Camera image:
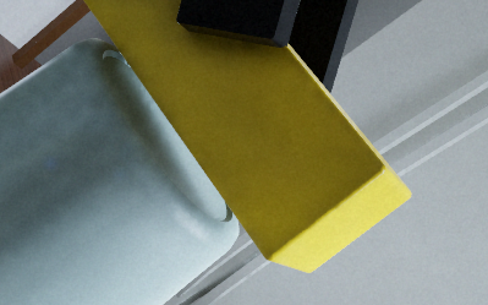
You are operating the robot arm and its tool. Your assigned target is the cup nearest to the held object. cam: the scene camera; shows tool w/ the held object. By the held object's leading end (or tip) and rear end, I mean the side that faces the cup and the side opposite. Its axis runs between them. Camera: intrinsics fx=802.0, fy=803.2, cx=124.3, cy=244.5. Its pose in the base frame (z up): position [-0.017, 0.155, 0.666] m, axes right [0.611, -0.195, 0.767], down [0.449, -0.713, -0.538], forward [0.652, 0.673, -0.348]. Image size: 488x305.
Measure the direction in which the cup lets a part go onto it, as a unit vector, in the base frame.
[0.00, 0.00, -1.00]
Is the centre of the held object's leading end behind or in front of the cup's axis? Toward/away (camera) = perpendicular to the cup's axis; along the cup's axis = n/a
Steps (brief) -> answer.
Leading end at [182, 120], cup at [167, 137]
Gap along the axis ≈ 6.8 mm
Pushed straight on, it lands at [158, 138]
Its miss has a component of 7.4 px toward the viewer
Scale that way ≈ 1.06 px/mm
Offset = 7.4 / 1.06 = 7.0 mm
Answer: in front
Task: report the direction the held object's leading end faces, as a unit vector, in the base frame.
[0.04, -0.08, -1.00]
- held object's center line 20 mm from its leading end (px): [253, 57]
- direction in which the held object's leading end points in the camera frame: [-0.72, 0.61, 0.32]
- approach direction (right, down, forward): [-0.77, 0.54, 0.35]
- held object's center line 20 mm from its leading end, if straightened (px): [258, 63]
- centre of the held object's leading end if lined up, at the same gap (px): [190, 120]
